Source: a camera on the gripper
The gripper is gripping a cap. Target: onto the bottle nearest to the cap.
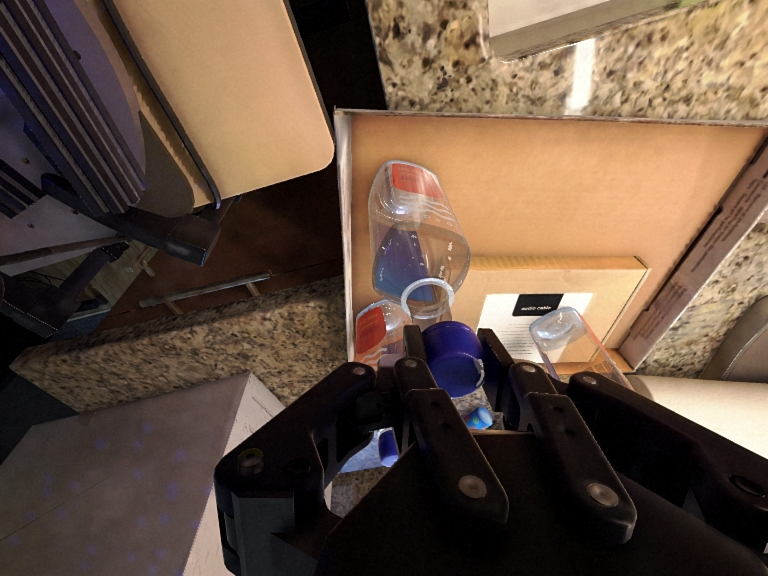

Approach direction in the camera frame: [-0.06, -0.64, 0.77]

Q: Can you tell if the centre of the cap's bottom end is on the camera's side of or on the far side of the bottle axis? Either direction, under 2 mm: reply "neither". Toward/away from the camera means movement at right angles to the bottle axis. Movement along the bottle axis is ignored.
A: Camera's side

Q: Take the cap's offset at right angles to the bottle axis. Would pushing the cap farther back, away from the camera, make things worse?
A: No
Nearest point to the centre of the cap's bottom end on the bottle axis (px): [442, 365]

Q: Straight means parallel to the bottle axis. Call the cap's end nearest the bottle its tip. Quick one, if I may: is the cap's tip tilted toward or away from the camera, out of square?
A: Away

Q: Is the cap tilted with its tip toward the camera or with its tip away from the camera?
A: It's tilted 9° with its tip away from the camera.
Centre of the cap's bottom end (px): [446, 344]

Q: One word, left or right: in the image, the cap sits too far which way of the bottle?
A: right

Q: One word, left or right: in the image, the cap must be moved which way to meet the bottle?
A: left
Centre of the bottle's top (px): [432, 321]
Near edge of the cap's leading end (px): [440, 320]
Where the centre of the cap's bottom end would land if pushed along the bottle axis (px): [435, 300]
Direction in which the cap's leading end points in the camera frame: [0.00, -0.52, 0.85]
